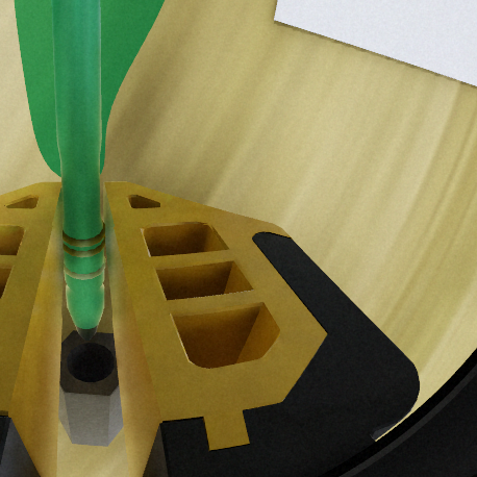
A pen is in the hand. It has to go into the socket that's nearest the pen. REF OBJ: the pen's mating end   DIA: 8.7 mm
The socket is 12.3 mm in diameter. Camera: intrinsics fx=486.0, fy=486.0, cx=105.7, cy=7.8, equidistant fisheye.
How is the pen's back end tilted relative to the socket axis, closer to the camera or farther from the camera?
farther

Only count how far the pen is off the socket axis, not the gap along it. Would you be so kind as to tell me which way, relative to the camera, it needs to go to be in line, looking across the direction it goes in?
Toward the camera
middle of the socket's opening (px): x=90, y=362
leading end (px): x=87, y=338
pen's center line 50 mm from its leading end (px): x=81, y=192
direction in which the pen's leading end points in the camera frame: [0.00, 0.96, 0.29]
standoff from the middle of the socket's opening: 6.3 mm
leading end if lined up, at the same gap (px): x=90, y=351
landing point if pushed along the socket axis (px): x=87, y=349
